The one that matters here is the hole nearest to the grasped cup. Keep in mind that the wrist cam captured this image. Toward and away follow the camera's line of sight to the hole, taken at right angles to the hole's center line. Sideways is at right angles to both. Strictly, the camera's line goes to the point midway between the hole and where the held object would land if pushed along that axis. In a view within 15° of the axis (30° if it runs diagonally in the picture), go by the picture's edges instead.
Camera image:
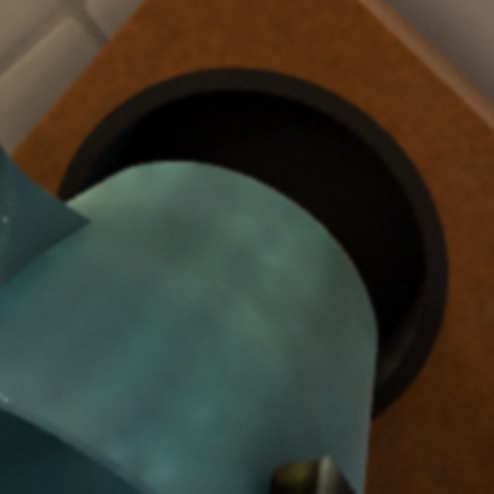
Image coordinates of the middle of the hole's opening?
(240, 268)

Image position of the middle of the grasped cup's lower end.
(222, 292)

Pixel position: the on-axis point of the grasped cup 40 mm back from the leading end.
(121, 449)

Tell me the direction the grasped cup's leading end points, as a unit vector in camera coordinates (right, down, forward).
[0.41, -0.53, 0.74]

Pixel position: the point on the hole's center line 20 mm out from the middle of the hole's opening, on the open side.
(218, 305)

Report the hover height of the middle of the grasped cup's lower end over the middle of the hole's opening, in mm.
14 mm

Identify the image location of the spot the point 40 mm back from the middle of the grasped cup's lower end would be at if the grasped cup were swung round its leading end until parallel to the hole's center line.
(165, 388)

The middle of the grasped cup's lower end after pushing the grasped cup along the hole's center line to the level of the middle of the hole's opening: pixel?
(237, 267)

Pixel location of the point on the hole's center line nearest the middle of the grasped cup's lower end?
(225, 294)

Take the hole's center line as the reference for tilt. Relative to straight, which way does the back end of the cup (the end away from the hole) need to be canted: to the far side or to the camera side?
Camera side

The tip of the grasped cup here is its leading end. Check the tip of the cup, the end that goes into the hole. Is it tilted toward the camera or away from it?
Toward the camera

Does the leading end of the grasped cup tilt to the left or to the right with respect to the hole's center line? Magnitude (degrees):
right, 1 degree

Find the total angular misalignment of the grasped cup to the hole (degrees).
23 degrees

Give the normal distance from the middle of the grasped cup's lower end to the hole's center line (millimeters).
1 mm
